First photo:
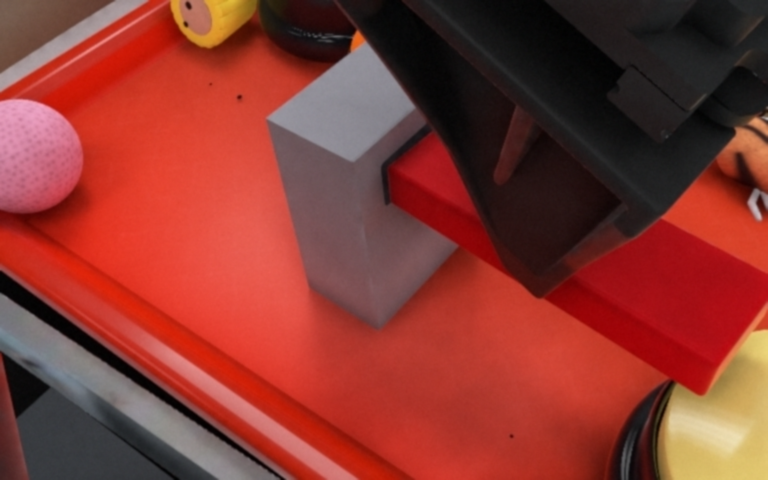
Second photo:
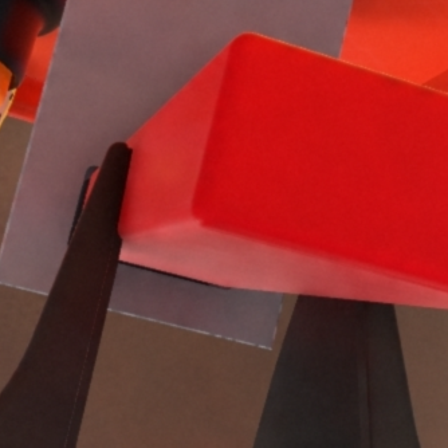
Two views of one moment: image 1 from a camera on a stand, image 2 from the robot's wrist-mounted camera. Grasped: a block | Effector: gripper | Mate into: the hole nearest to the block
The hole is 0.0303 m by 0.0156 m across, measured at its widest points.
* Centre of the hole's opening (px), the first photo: (418, 154)
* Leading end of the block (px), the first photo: (422, 156)
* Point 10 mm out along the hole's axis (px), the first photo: (448, 168)
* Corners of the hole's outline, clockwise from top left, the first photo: (380, 165), (450, 101), (451, 144), (385, 207)
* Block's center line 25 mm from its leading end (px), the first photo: (497, 198)
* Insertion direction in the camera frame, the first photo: [-0.77, -0.43, 0.47]
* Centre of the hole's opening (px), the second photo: (160, 228)
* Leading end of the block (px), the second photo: (162, 229)
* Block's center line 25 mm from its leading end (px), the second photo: (194, 222)
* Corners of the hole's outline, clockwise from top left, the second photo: (87, 163), (253, 206), (232, 292), (65, 250)
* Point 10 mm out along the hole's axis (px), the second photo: (167, 225)
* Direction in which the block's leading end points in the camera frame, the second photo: [-0.20, 0.07, 0.98]
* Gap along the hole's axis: 1.8 mm
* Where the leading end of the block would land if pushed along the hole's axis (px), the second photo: (160, 230)
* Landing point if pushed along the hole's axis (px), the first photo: (417, 153)
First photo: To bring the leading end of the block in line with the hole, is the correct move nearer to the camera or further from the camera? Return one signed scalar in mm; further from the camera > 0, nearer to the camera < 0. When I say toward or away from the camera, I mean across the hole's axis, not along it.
0.3
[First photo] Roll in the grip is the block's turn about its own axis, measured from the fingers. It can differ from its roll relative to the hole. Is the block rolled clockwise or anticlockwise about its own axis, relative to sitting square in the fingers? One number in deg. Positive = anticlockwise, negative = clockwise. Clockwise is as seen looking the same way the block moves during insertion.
-2
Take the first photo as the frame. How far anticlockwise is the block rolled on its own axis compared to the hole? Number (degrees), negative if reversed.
0
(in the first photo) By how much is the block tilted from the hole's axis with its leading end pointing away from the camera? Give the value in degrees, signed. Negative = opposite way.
2
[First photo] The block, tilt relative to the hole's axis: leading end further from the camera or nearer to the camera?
Further
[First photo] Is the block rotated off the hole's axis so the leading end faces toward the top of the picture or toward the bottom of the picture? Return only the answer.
Up
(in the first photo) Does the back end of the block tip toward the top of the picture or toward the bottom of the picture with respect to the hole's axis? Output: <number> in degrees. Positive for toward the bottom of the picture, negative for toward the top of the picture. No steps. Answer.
4
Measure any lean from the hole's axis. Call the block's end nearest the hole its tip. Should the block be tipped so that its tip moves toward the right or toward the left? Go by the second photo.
Its tip should move toward the right.
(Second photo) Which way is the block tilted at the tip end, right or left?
Left
